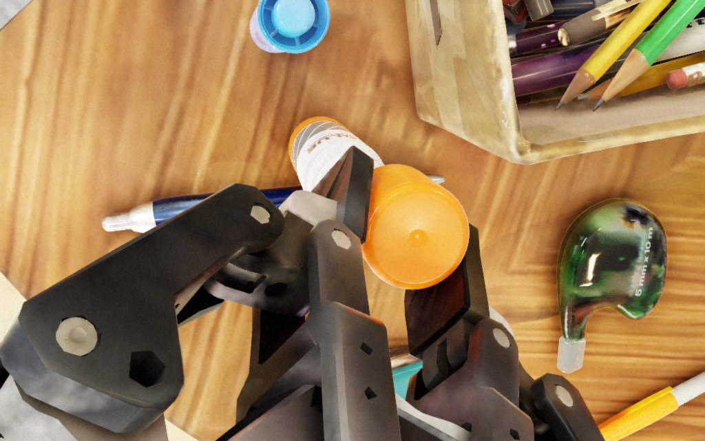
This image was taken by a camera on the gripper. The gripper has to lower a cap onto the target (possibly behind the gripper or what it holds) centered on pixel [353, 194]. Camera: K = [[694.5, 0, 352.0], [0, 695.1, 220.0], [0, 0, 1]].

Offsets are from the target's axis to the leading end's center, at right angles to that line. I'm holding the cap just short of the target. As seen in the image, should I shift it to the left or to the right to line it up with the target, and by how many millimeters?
To the left, 9.0 mm
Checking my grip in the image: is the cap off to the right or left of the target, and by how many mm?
Right, 9.0 mm
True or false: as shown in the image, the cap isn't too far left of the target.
True
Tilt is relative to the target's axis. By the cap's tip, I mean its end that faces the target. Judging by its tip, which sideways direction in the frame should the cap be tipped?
Right
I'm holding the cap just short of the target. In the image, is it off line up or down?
down
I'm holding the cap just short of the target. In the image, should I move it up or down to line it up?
up
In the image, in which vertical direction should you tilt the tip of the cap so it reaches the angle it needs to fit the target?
Down
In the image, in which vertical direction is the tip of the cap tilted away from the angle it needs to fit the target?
Up
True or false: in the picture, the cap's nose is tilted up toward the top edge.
True
